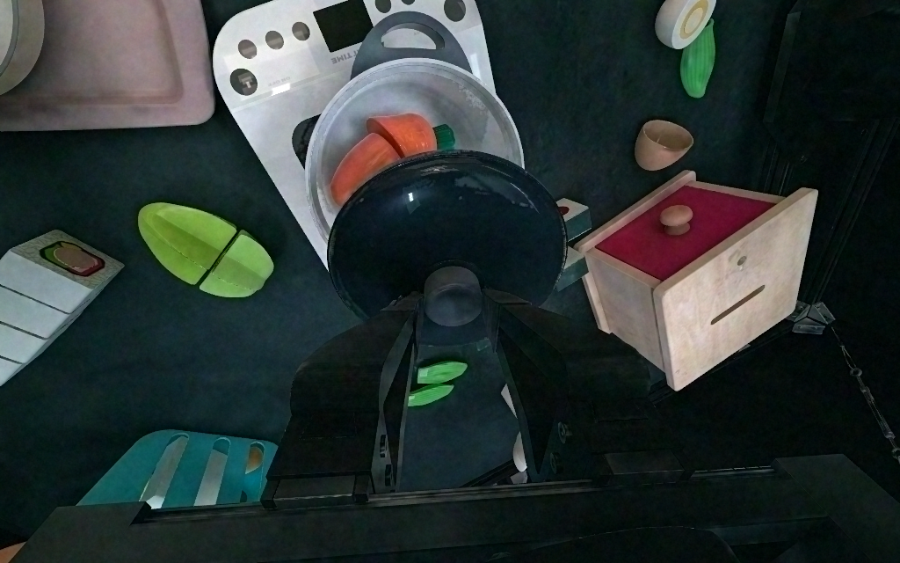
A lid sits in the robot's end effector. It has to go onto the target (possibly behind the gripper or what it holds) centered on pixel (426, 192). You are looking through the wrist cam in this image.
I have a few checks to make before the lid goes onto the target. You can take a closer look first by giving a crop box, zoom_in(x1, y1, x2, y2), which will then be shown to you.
zoom_in(260, 0, 740, 480)
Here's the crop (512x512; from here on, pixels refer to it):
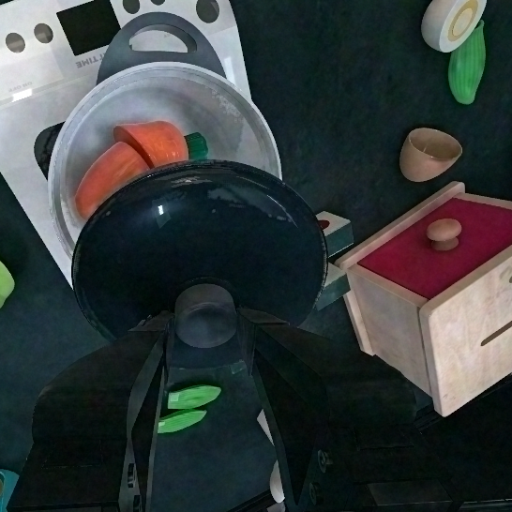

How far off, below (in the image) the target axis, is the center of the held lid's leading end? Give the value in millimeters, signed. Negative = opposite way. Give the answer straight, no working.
31.1

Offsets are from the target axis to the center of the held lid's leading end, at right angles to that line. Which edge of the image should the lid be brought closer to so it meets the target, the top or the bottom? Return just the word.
top

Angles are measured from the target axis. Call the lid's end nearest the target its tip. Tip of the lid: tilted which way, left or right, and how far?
13° to the right

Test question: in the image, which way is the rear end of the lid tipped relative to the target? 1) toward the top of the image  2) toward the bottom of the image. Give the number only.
2

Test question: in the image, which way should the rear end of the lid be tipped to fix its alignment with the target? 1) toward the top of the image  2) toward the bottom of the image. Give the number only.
1

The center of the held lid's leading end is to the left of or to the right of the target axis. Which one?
right

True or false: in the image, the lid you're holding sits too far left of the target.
False
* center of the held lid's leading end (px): (201, 282)
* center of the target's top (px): (177, 205)
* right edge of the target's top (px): (282, 197)
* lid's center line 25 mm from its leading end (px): (206, 320)
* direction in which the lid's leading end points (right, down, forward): [-0.08, -0.66, 0.75]
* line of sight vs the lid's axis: 39 degrees
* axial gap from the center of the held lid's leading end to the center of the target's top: 26.3 mm
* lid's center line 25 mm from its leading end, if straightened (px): (220, 307)
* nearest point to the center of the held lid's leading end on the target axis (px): (192, 218)
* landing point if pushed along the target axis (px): (186, 263)
